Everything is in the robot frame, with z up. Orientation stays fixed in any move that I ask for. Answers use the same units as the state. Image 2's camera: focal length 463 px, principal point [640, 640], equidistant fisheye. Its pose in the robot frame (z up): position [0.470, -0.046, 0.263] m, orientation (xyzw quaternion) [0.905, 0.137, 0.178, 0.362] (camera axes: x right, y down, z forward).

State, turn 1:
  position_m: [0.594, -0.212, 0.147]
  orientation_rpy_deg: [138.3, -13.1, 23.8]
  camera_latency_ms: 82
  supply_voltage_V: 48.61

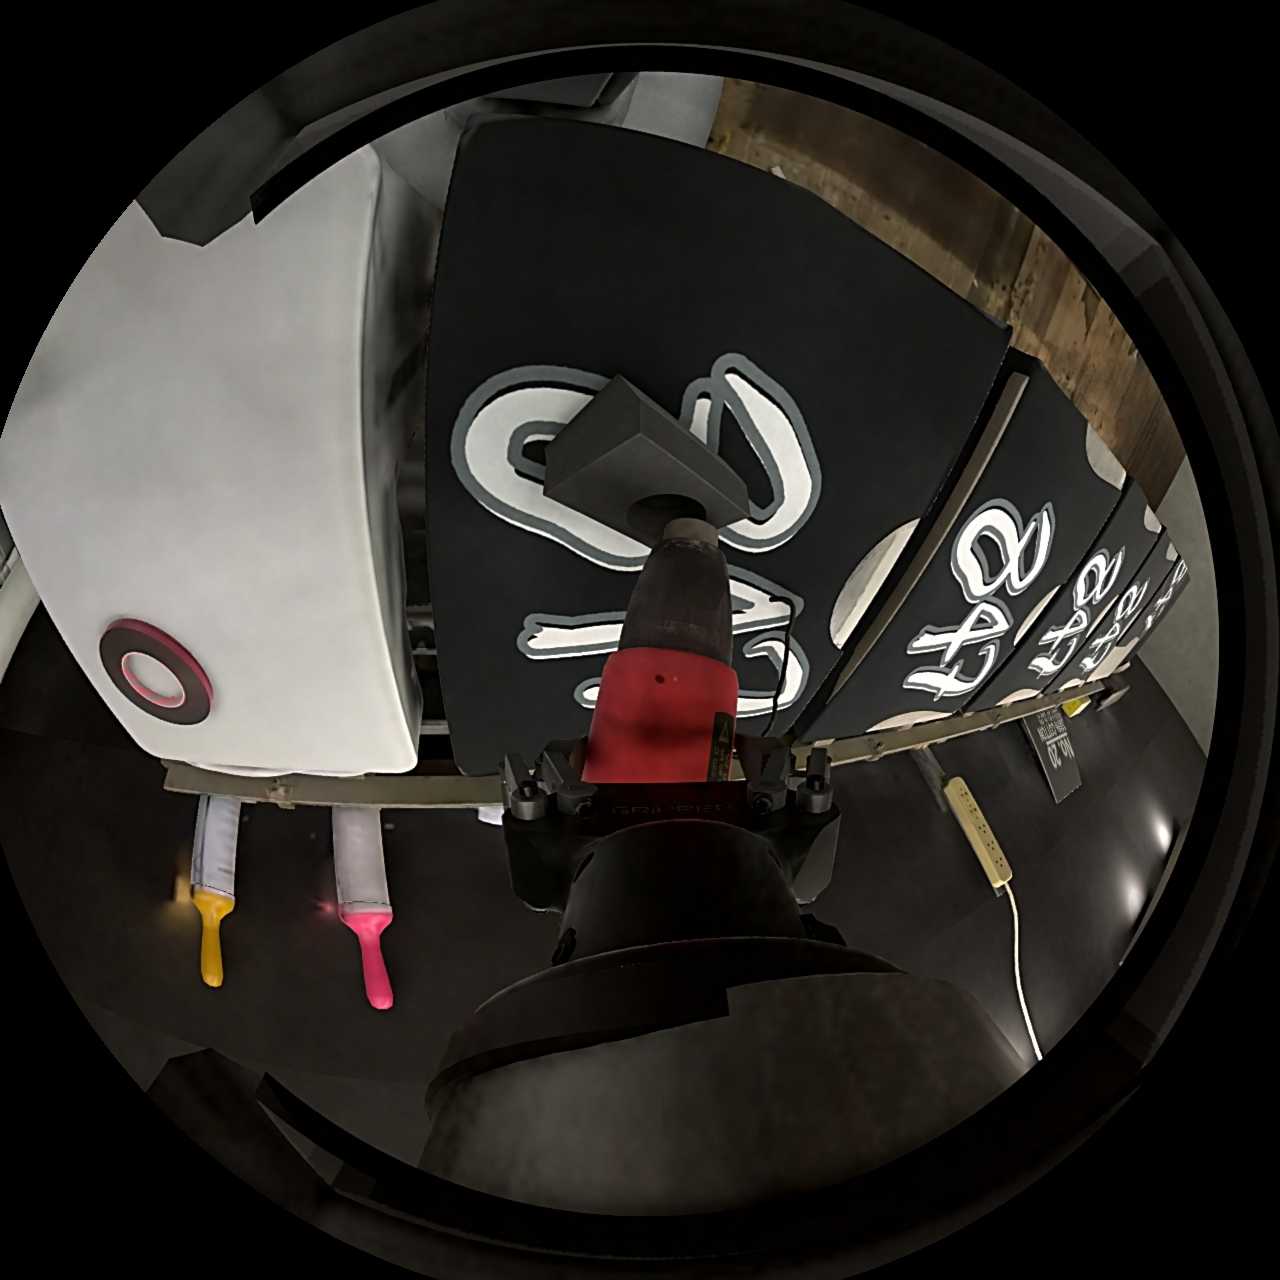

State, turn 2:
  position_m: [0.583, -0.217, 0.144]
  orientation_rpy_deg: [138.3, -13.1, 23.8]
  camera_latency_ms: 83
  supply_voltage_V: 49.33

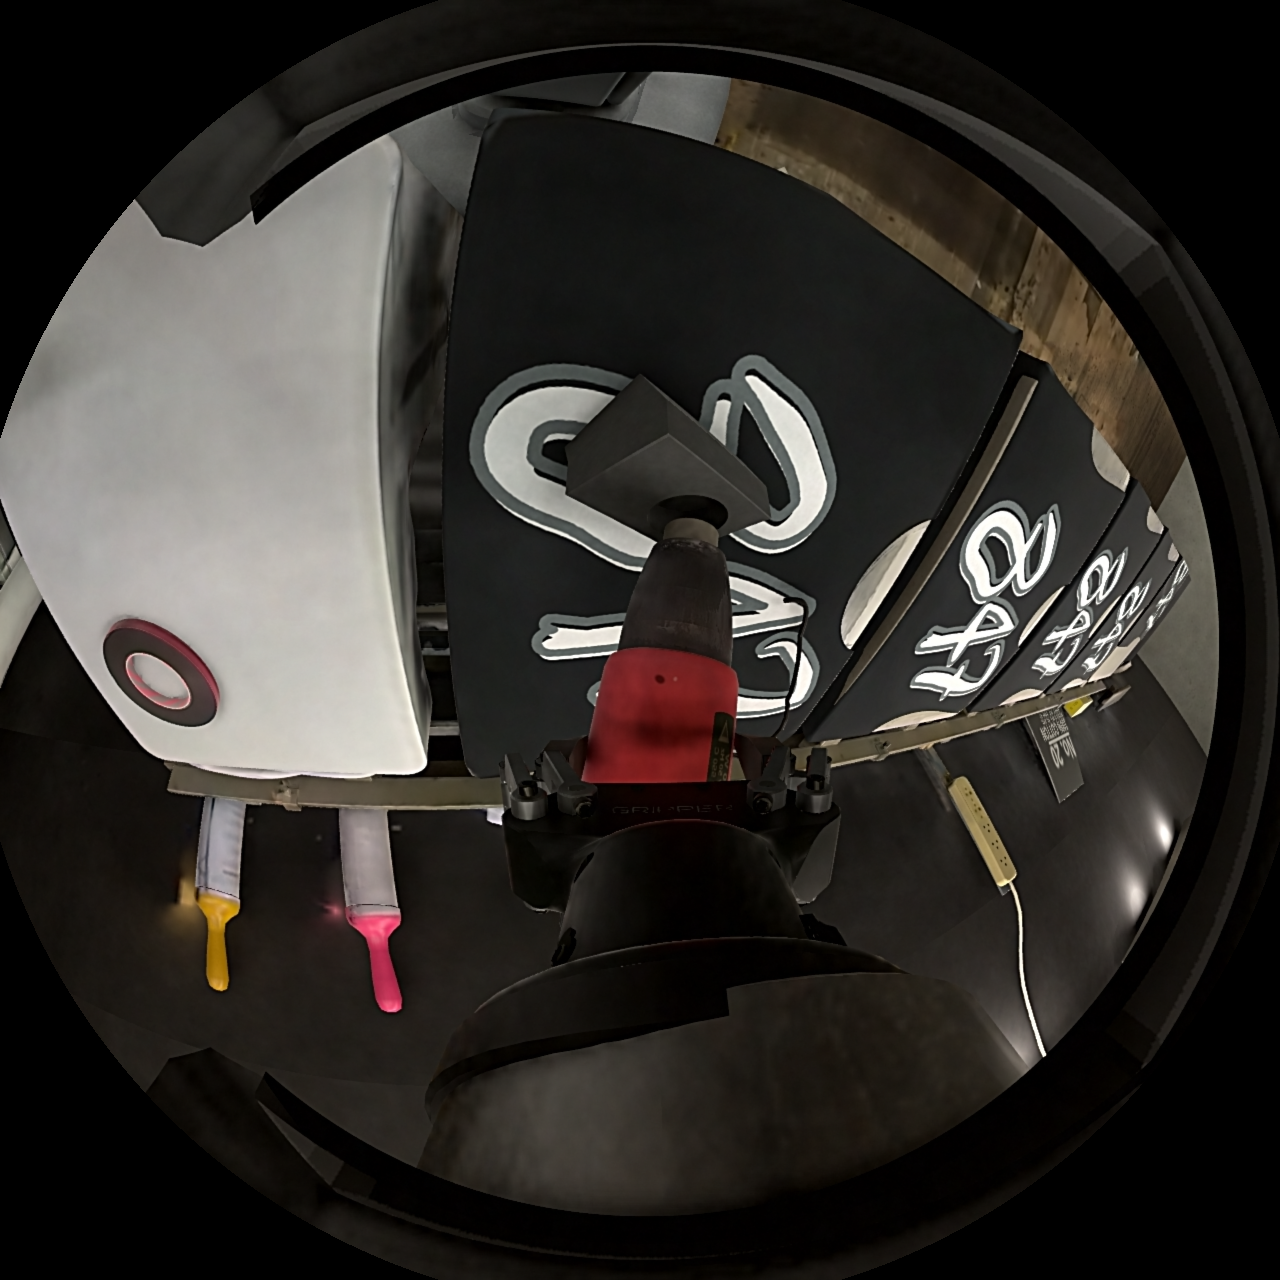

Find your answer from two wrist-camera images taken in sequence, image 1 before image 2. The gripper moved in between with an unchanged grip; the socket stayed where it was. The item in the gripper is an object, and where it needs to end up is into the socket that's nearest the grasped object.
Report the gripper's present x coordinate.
0.583
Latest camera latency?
83 ms
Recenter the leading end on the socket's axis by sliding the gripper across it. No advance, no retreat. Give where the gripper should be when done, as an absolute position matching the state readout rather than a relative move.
[0.576, -0.210, 0.148]
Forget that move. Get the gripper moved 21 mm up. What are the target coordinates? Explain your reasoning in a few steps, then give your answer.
Now at [0.583, -0.217, 0.144]
Move by [0.000, 0.000, 0.021]
x: 0.583 + 0.000 = 0.583
y: -0.217 + 0.000 = -0.217
z: 0.144 + 0.021 = 0.165
So: [0.583, -0.217, 0.165]
